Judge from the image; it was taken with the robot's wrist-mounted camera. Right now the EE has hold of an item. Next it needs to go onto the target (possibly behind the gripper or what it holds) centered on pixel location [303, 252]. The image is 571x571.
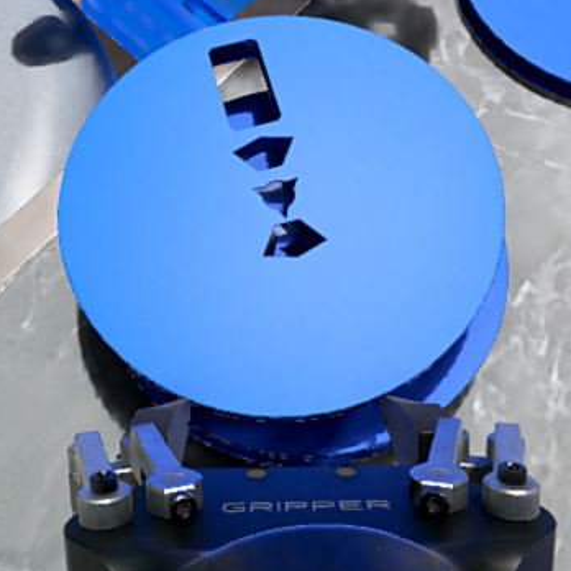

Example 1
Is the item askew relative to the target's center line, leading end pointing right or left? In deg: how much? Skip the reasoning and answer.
left, 0.2°

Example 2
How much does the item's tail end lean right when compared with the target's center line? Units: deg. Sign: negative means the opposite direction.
0.2

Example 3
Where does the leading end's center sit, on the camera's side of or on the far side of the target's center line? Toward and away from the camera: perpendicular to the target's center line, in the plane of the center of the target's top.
far side

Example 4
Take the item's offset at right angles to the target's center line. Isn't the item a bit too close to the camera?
No
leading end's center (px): (278, 208)
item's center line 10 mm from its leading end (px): (278, 197)
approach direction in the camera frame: [0.04, 0.32, 0.95]
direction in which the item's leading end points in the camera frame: [0.04, 0.29, 0.95]
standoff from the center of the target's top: 20 mm
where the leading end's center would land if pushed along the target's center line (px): (278, 231)
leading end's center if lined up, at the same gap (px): (305, 231)
